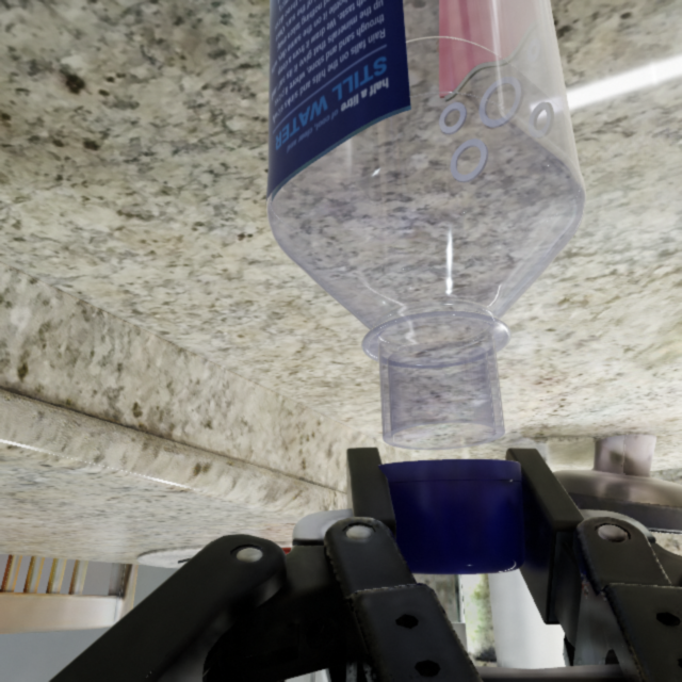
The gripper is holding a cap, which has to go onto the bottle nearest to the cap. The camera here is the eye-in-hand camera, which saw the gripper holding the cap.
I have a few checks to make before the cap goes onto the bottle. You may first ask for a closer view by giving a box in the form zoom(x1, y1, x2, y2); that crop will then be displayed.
zoom(340, 360, 570, 590)
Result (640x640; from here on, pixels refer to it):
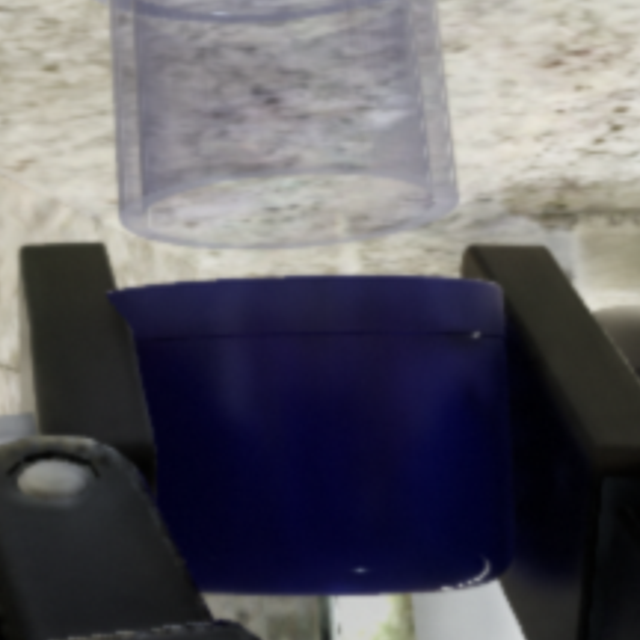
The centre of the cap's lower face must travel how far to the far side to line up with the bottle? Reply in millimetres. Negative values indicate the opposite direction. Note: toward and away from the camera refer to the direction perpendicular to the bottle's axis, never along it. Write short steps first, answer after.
Leading end at x=297, y=291, bottle at x=287, y=211
Gap along the axis ≈ 4.0 mm
Pushed straight on, it lands at x=293, y=241
Its miss has a component of 30.1 px to the far side
Scale that way ≈ 2.98 px/mm
Offset = 30.1 / 2.98 = 10.1 mm
Final answer: -10.1
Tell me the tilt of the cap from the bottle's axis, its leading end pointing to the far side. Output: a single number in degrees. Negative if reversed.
-7
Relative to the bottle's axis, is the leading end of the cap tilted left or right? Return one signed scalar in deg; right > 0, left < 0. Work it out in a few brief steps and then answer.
Leading end at x=297, y=291
20 mm back along its center line: x=310, y=557
If it were straight, that would be at x=319, y=556
The difference has a component of 8.9 px left
At about 13.37 px/mm, that's 8.9 / 13.37 = 0.7 mm
Its rear end leans asin(0.7 / 20) = 2° that way, so its leading end points right
Final answer: 2
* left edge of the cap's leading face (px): x=100, y=296
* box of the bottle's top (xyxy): [120, 167, 460, 249]
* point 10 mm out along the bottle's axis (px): x=298, y=346
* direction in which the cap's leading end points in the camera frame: [-0.01, -0.97, 0.24]
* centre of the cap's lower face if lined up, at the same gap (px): x=292, y=264
